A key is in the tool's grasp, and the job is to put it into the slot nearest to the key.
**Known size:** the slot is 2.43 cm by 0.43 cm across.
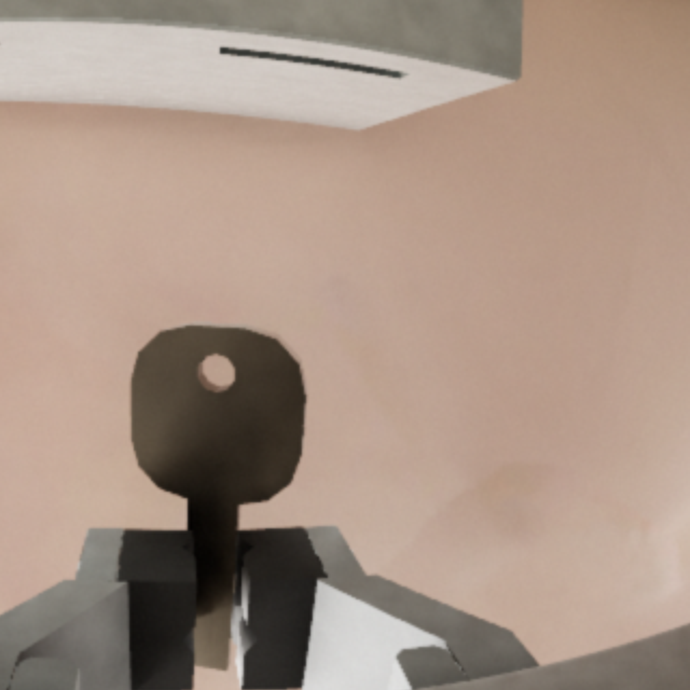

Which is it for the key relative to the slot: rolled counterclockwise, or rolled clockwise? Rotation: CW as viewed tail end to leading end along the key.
counterclockwise

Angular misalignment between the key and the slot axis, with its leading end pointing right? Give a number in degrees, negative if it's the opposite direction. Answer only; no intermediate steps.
-5

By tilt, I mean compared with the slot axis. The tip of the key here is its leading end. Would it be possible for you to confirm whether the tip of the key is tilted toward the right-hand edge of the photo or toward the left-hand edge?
It is tilted toward the left-hand edge.

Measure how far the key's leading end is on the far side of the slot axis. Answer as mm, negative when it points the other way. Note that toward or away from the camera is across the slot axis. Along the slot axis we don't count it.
-2.7

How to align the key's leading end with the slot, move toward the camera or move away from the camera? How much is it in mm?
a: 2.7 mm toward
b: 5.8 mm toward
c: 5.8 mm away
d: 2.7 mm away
d

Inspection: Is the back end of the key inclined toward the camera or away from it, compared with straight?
The back end is inclined 2° toward the camera.

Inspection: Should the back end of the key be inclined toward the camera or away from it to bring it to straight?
The back end should be inclined 2° away from the camera.

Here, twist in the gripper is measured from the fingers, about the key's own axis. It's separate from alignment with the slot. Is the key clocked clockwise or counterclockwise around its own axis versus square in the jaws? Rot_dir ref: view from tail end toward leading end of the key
counterclockwise

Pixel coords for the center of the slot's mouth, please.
(314, 61)

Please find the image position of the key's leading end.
(219, 324)

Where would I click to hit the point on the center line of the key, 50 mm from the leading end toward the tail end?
(207, 645)

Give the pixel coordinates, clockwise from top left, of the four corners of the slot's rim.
(220, 46), (410, 73), (400, 78), (219, 53)

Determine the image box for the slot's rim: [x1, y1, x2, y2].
[219, 46, 410, 78]

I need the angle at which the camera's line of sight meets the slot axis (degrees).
78 degrees

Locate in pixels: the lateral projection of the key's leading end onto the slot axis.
(287, 328)

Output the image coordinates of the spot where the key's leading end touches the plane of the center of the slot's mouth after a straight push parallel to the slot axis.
(245, 50)
